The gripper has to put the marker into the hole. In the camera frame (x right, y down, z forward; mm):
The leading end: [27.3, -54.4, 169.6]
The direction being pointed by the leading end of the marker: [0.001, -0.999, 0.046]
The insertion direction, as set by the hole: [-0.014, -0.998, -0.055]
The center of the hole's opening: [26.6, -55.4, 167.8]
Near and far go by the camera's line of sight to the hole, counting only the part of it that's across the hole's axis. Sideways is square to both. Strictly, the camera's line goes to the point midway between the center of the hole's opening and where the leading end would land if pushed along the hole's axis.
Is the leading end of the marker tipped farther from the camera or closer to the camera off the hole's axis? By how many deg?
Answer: 5.8 degrees farther
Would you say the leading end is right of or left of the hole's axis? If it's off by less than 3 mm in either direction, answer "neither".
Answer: neither
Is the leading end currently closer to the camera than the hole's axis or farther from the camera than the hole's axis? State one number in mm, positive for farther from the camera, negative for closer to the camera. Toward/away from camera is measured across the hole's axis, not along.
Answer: 1.8
